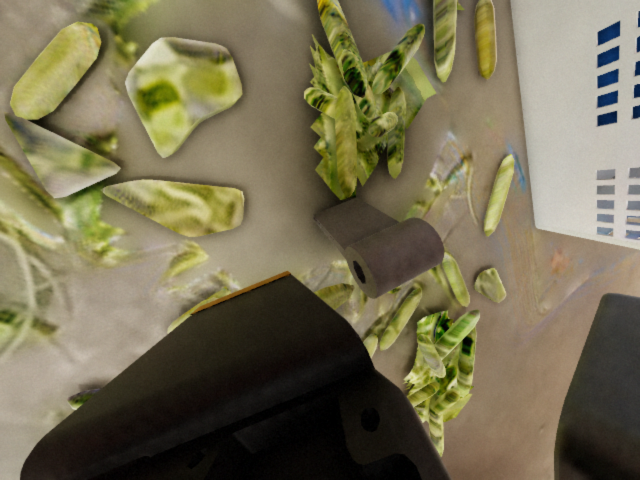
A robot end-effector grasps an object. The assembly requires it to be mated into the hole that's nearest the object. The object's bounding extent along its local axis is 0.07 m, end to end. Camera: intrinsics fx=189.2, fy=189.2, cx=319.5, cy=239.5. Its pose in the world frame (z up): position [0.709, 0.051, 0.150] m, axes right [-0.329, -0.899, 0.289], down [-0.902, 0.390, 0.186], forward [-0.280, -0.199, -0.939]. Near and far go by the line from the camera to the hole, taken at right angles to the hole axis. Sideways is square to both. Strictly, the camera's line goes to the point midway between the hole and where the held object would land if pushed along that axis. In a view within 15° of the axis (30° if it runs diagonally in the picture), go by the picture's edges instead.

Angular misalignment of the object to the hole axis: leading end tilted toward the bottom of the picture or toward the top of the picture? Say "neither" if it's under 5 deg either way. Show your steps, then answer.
Leading end at (353, 286)
10 mm back along its center line: (336, 294)
If it were straight, that would be at (337, 295)
The difference has a component of 0.4 px toward the top of the picture
At about 2.01 px/mm, that's 0.4 / 2.01 = 0.2 mm
Its tail end leans asin(0.2 / 10) = 1° that way, so its leading end points toward the bottom of the picture
Answer: neither
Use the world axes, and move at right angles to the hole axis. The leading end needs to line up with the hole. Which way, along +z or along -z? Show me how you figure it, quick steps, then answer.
Move toward the bottom of the picture ≈ -5.4 mm, along [-0.85, 0.00, 0.53]
Move to the far side ≈ -0.5 mm, along [-0.53, 0.00, -0.85]
z: -5.4 × 0.53 + -0.5 × -0.85 = -2.4 mm
Answer: -z
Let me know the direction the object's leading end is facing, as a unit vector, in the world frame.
[0.03, -1.00, 0.08]
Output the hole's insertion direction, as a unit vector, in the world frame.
[0.00, -1.00, 0.00]
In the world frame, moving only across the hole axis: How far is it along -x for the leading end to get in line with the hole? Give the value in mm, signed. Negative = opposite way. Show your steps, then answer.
Move toward the bottom of the picture ≈ -5.4 mm, along [-0.85, 0.00, 0.53]
Move to the far side ≈ -0.5 mm, along [-0.53, 0.00, -0.85]
x: -5.4 × -0.85 + -0.5 × -0.53 = 4.9 mm
Answer: -4.9
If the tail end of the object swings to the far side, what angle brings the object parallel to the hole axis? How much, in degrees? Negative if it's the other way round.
-5
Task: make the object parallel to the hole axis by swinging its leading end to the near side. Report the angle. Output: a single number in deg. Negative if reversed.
-5
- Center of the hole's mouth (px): (359, 272)
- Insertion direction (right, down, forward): [0.90, -0.39, 0.20]
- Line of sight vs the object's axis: 80 deg
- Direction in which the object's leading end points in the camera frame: [0.91, -0.40, 0.12]
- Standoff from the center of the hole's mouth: 6.2 mm
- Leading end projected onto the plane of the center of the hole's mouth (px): (363, 281)
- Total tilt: 5 deg
